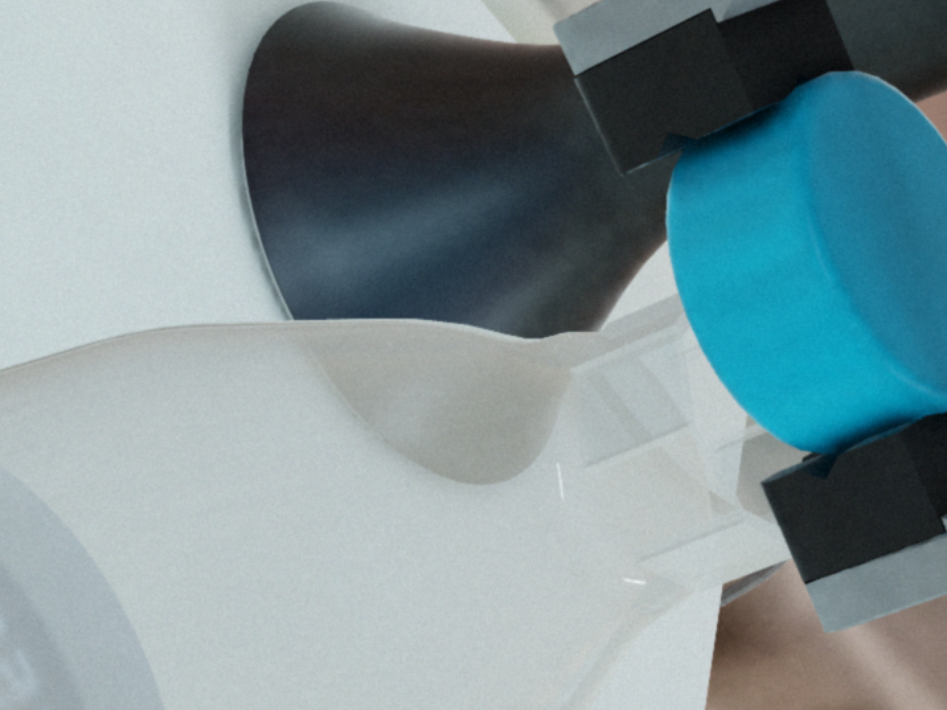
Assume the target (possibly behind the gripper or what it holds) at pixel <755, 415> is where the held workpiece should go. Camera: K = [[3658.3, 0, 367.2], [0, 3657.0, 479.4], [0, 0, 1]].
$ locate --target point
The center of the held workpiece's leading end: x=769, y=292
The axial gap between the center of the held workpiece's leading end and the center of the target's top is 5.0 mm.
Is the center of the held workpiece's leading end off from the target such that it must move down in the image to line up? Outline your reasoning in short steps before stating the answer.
Leading end at x=769, y=292, target at x=755, y=415
Gap along the axis ≈ 5.0 mm
Pushed straight on, it lands at x=723, y=312
Its miss has a component of 107.5 px up in the image
Scale that way ≈ 11.24 px/mm
Offset = 107.5 / 11.24 = 9.6 mm
=> Yes

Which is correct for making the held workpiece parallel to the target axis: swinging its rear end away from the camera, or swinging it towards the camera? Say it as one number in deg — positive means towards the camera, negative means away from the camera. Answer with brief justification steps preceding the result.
Leading end at x=769, y=292
10 mm back along its center line: x=862, y=252
If it were straight, that would be at x=866, y=251
The difference has a component of 3.9 px towards the camera
At about 4.73 px/mm, that's 3.9 / 4.73 = 0.8 mm
Its rear end leans asin(0.8 / 10) = 5° that way, so its leading end points away from the camera
=> -5
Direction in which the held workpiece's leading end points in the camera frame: [-0.73, 0.31, 0.60]
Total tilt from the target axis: 5°
